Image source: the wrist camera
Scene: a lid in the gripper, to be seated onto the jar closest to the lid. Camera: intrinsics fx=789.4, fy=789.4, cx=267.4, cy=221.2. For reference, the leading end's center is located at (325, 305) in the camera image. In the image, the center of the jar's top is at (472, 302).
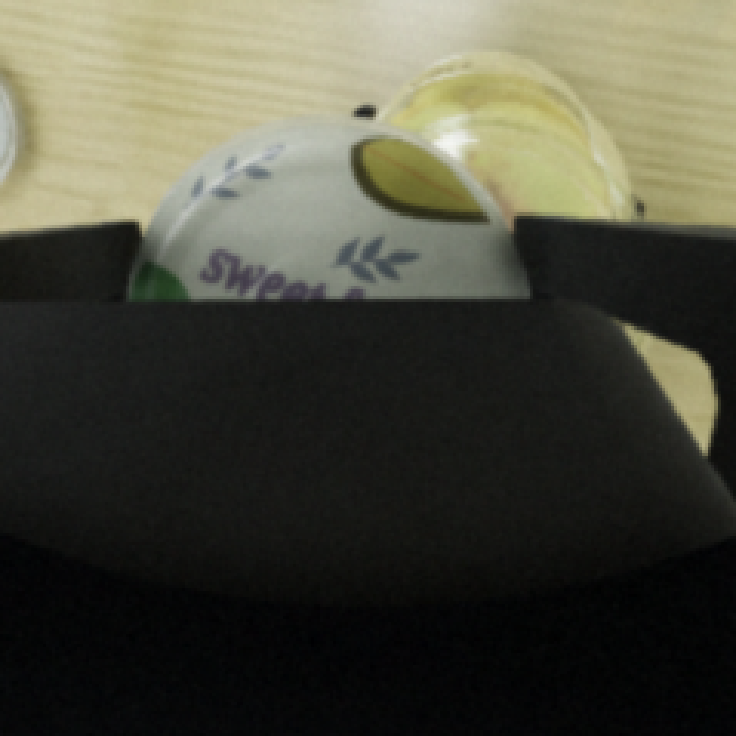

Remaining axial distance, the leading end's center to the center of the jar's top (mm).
8.2 mm

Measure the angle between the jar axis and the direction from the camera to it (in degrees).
22

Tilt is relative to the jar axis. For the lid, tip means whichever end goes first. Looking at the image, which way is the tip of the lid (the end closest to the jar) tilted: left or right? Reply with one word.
left

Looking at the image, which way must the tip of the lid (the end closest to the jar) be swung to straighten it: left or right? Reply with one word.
right

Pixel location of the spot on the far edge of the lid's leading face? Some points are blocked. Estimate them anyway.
(286, 467)

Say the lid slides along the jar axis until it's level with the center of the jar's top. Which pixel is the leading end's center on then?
(334, 286)

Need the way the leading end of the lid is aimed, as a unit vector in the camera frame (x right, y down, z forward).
[0.09, -0.28, 0.96]

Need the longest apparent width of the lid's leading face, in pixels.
387

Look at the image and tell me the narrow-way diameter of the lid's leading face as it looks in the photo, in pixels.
358

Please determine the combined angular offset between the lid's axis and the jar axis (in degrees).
10
